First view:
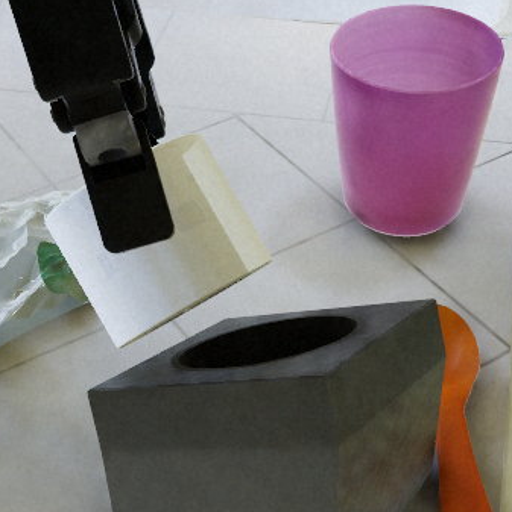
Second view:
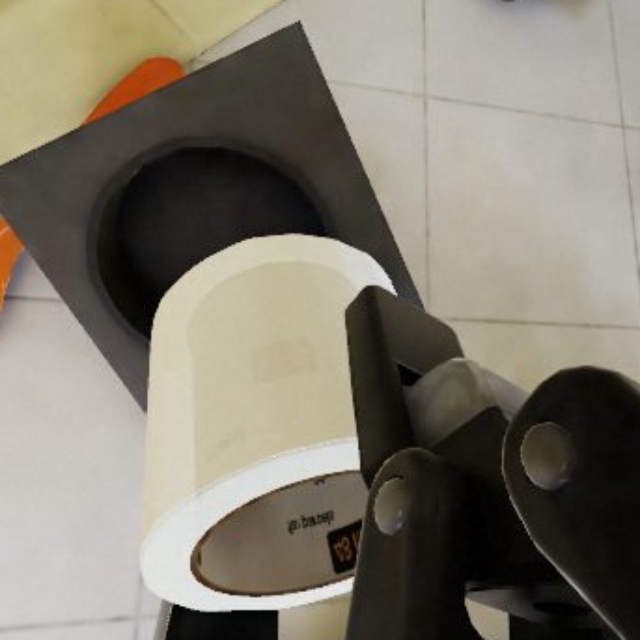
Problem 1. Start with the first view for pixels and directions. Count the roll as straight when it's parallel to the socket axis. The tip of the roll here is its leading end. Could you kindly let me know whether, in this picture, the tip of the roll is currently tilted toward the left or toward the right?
The tip is tilted toward the right.
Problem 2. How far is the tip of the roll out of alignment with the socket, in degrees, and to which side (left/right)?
18 degrees, right
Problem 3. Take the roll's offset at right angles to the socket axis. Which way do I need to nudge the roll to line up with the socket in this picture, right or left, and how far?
Right, 20 mm
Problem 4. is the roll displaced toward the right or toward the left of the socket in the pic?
toward the left
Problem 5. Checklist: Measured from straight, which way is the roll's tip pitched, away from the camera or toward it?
The tip is pitched 10° toward the camera.
